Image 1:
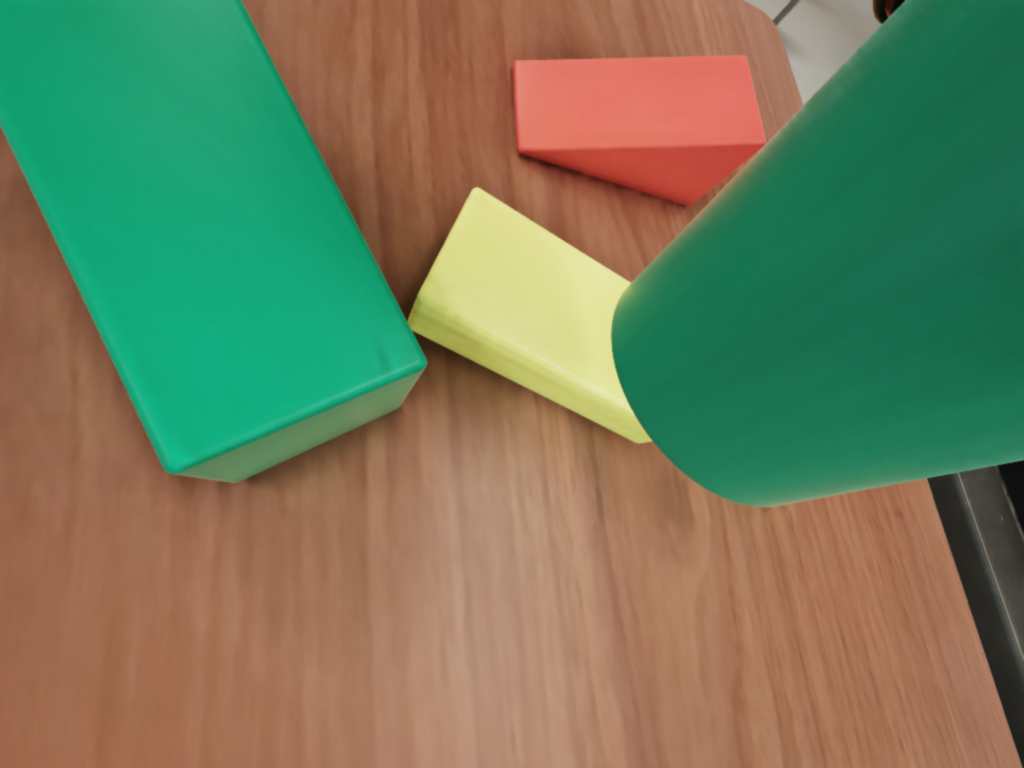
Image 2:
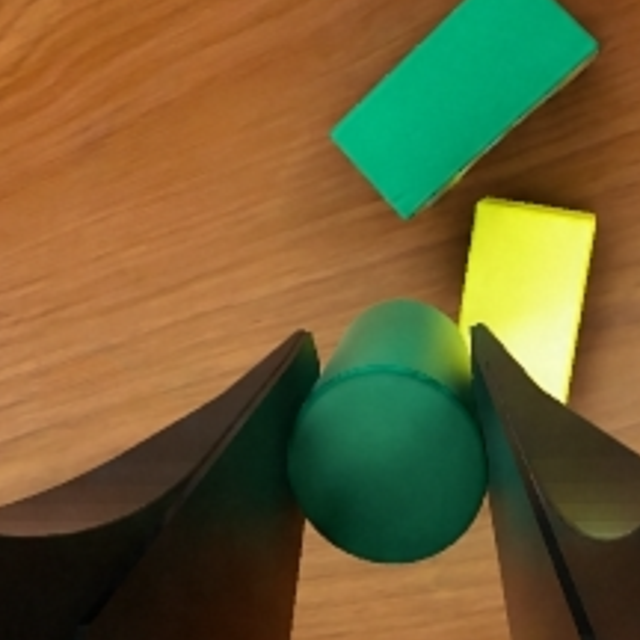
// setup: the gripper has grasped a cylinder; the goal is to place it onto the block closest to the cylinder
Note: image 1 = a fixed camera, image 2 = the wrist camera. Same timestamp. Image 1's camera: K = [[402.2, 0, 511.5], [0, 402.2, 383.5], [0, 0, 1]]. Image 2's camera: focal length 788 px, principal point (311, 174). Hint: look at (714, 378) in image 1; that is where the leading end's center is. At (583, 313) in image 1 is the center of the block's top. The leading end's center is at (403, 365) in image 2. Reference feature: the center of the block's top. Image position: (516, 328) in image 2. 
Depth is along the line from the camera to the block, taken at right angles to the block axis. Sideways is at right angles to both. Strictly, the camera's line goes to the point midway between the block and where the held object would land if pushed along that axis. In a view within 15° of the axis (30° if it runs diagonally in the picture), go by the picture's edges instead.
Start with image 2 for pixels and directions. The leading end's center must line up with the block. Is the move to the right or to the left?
right
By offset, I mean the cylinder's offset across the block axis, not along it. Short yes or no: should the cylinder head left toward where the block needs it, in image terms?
No
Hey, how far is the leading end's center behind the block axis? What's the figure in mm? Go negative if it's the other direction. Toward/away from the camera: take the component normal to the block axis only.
12.2
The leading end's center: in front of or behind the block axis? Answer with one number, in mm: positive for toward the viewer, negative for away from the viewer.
-12.2
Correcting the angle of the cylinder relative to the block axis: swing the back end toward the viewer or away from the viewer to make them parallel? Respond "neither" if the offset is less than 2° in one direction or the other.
away
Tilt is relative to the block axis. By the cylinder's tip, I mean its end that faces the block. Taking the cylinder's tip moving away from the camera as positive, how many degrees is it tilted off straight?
7.0°
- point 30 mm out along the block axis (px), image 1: (703, 225)
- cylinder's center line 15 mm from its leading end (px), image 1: (851, 303)
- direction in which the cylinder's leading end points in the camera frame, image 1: [-0.38, 0.42, 0.82]
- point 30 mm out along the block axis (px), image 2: (504, 363)
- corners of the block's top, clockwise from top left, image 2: (476, 200), (597, 220), (557, 458), (442, 429)
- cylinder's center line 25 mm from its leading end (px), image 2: (398, 399)
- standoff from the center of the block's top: 30.4 mm
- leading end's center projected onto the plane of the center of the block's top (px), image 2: (429, 330)
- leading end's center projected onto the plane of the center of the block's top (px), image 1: (577, 420)
